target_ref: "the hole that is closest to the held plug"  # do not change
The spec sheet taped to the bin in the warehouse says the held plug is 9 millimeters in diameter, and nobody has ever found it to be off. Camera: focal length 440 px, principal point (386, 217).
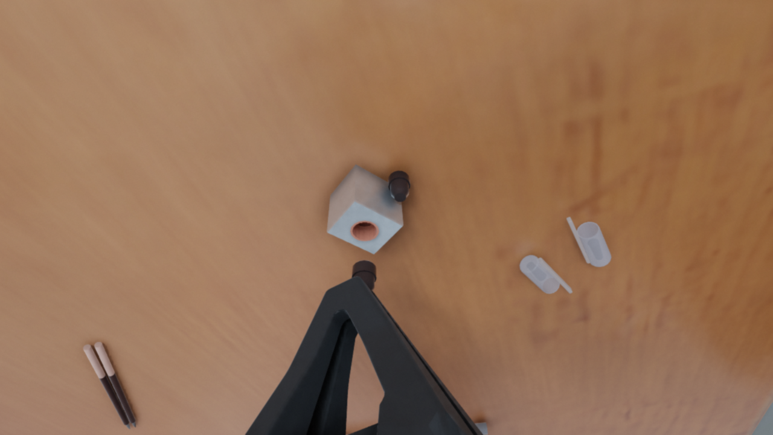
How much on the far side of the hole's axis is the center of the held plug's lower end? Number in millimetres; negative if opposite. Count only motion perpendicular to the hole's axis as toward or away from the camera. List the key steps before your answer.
Leading end at (364, 266), hole at (364, 231)
Gap along the axis ≈ 16.5 mm
Pushed straight in, it lands at (364, 235)
Its miss has a component of 4.5 px farther from the camera
Scale that way ≈ 1.77 px/mm
Offset = 4.5 / 1.77 = 2.5 mm
Answer: 2.5
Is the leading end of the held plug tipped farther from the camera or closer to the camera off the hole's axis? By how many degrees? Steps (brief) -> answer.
If it were straight, the held plug would be seen about 49° from end-on
It's seen about 50° from end-on
Its tail end leans 50 - 49 = 1° farther from the camera, so its leading end points closer to the camera
Answer: 1° closer
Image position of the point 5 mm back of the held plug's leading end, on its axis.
(364, 277)
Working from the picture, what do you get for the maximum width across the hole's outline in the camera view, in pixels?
24
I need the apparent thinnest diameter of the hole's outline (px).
17
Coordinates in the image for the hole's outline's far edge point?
(364, 239)
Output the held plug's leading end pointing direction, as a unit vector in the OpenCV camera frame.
[-0.02, -0.69, 0.73]
